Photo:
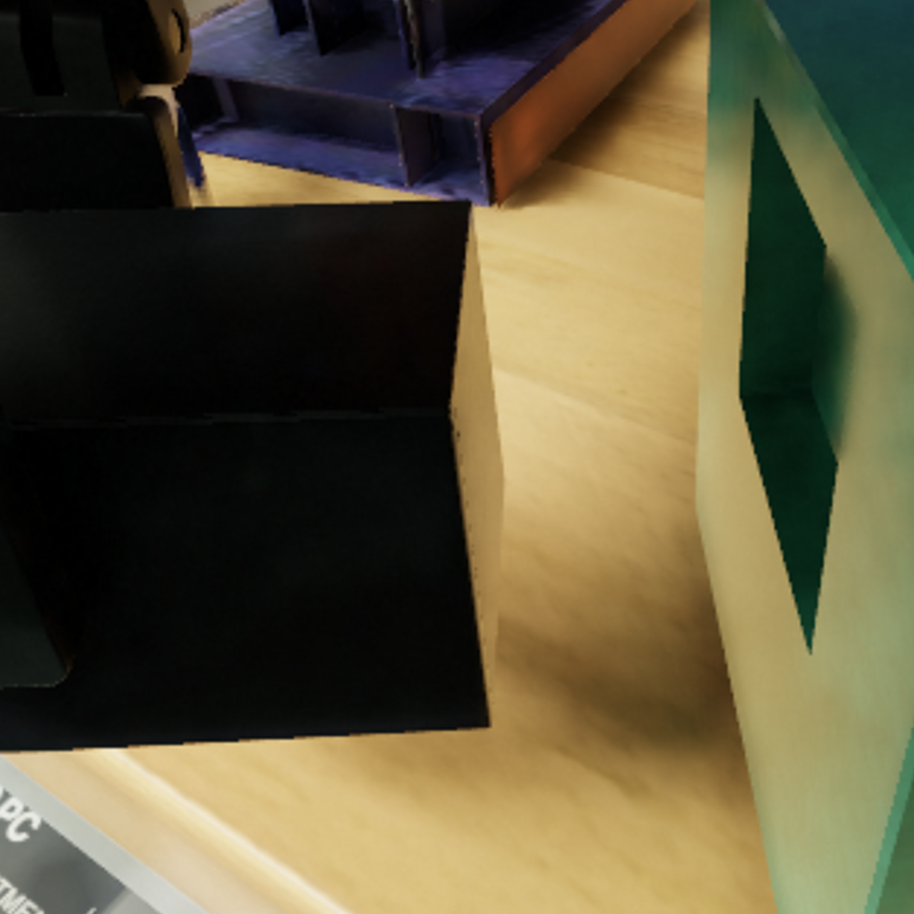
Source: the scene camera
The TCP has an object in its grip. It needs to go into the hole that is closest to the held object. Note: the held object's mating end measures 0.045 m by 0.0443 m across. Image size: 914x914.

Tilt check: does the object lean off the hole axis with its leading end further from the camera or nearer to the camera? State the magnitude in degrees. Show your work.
Leading end at (485, 451)
50 mm back along its center line: (52, 477)
If it were straight, that would be at (49, 485)
The difference has a component of 3.6 px further from the camera
At about 4.32 px/mm, that's 3.6 / 4.32 = 0.8 mm
Its tail end leans asin(0.8 / 50) = 1° that way, so its leading end points nearer to the camera
Answer: Nearer, 1°

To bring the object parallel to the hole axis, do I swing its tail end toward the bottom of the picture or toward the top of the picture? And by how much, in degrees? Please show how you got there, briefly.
Leading end at (485, 451)
50 mm back along its center line: (52, 477)
If it were straight, that would be at (49, 485)
The difference has a component of 7.5 px toward the top of the picture
At about 8.7 px/mm, that's 7.5 / 8.7 = 0.9 mm
Its tail end leans asin(0.9 / 50) = 1° that way, so its leading end points toward the bottom of the picture
Answer: Down, 1°

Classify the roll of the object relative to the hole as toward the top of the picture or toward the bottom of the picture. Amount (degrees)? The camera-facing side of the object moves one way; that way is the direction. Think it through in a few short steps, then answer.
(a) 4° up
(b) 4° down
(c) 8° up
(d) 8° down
Across its leading end, its midline runs from (464, 284) to (502, 587)
Matched to the hole, that would run from (463, 292) to (502, 577)
So it's rolled about 4° toward the top of the picture
Answer: a

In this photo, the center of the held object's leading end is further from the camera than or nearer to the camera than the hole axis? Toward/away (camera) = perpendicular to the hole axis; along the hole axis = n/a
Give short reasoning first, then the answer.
Leading end at (485, 451), hole at (782, 367)
Gap along the axis ≈ 34.4 mm
Pushed straight in, it lands at (775, 429)
Its miss has a component of 11.1 px further from the camera
Scale that way ≈ 1.76 px/mm
Offset = 11.1 / 1.76 = 6.3 mm
Answer: Further
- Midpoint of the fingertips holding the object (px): (69, 505)
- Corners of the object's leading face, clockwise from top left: (475, 196), (507, 476), (496, 731), (449, 408)
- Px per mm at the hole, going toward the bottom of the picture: 8.9
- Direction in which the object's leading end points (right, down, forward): [1.00, -0.06, 0.03]
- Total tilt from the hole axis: 1°
